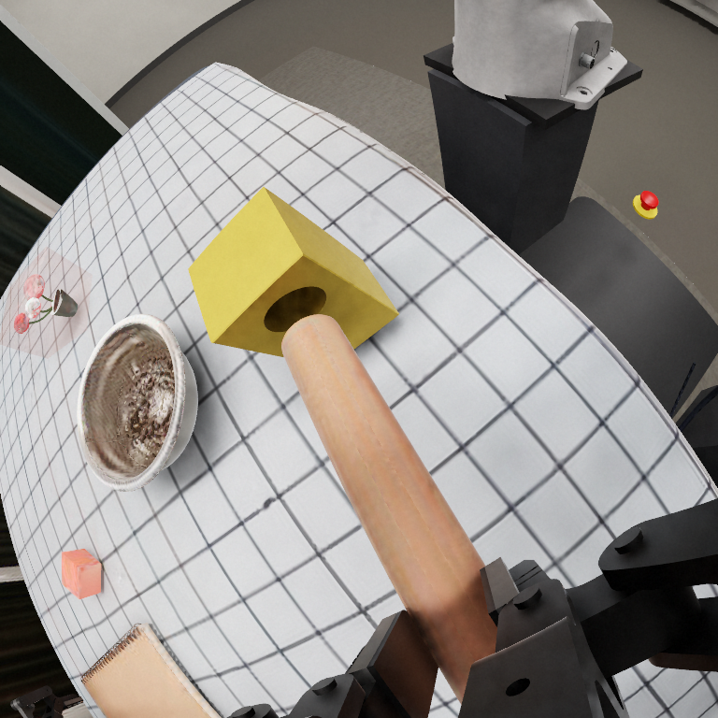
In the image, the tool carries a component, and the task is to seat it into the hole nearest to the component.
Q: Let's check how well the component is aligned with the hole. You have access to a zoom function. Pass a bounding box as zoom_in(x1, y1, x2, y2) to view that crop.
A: zoom_in(150, 230, 450, 530)
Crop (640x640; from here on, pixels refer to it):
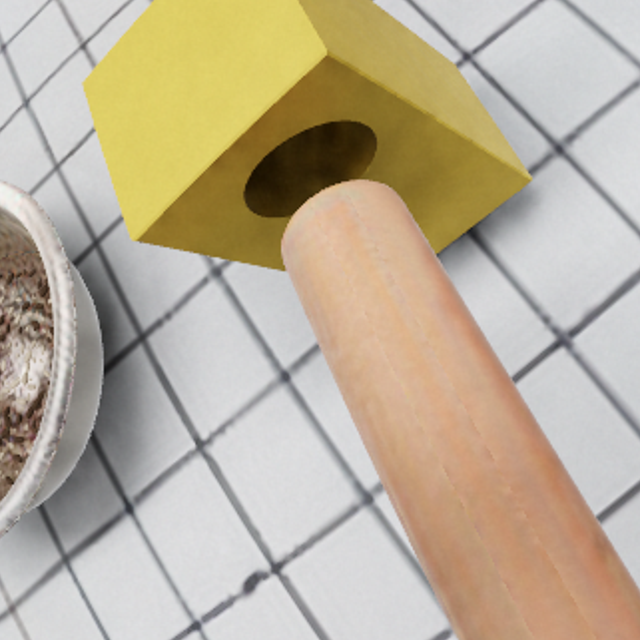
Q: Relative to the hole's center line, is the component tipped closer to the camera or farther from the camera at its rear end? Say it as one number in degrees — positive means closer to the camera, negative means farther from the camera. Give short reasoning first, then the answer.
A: If it were straight, the component would be seen about 62° from end-on
It's seen about 47° from end-on
Its rear end leans 62 - 47 = 15° closer to the camera, so its leading end points farther from the camera
Final answer: +15
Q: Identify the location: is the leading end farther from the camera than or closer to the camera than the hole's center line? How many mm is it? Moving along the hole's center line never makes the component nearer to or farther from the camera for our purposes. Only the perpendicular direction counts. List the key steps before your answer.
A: Leading end at (338, 224), hole at (311, 171)
Gap along the axis ≈ 18.2 mm
Pushed straight in, it lands at (303, 157)
Its miss has a component of 15.9 px closer to the camera
Scale that way ≈ 2.47 px/mm
Offset = 15.9 / 2.47 = 6.4 mm
Final answer: Closer, 6.4 mm
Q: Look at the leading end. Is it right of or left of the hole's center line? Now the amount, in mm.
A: Left, 0.1 mm
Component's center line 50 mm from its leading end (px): (441, 422)
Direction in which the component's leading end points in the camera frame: [-0.42, -0.70, 0.58]
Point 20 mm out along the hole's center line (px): (348, 243)
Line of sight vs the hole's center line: 58°
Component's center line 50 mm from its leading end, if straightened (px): (453, 442)
